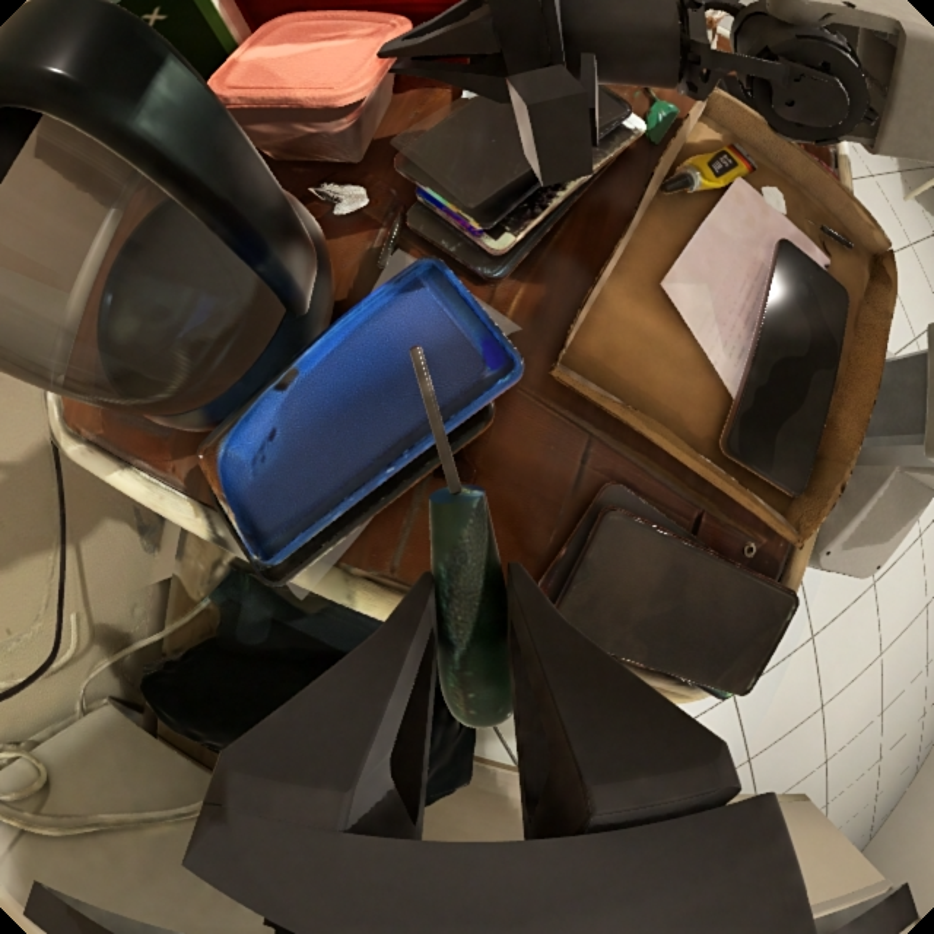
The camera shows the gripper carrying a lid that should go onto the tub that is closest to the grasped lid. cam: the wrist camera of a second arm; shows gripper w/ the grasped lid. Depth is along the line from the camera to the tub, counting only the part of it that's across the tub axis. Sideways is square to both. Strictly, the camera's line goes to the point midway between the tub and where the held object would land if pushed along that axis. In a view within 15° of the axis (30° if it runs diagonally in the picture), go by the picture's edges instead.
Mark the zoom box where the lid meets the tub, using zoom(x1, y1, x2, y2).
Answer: zoom(120, 0, 460, 340)
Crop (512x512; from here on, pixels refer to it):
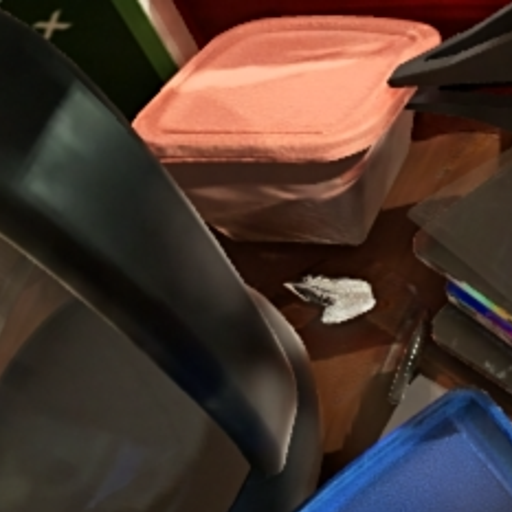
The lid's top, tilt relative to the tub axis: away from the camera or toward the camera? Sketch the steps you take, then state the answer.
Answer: Leading end at [287, 85]
10 mm back along its center line: [283, 67]
If it were straight, that would be at [280, 68]
The difference has a component of 0.6 px away from the camera
At about 1.14 px/mm, that's 0.6 / 1.14 = 0.5 mm
Its top leans asin(0.5 / 10) = 3° that way, so its leading end points toward the camera
Answer: Away
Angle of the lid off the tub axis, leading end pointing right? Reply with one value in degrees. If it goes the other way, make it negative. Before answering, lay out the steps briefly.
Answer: Leading end at [287, 85]
10 mm back along its center line: [283, 67]
If it were straight, that would be at [280, 68]
The difference has a component of 3.5 px right
At about 2.59 px/mm, that's 3.5 / 2.59 = 1.4 mm
Its top leans asin(1.4 / 10) = 8° that way, so its leading end points left
Answer: -8
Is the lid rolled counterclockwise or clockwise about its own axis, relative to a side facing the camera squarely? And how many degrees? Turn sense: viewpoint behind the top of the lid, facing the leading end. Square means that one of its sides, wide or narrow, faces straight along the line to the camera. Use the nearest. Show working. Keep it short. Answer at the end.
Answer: Across its leading end, its midline runs from [178, 89] to [414, 92]
Square to the camera, that would run from [158, 127] to [419, 58]
So it's rolled about 32° clockwise
Answer: Clockwise, 32 degrees
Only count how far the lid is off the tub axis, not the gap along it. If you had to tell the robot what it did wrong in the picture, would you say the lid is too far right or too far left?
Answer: I'd say it's too far right.
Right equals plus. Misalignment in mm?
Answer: 5.5 mm
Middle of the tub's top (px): [281, 106]
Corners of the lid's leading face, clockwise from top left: [236, 32], [457, 37], [360, 167], [112, 164]
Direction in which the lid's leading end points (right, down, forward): [-0.08, 0.09, 0.99]
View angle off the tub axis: 55 degrees
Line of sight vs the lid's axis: 60 degrees
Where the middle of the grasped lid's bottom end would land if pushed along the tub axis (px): [294, 101]
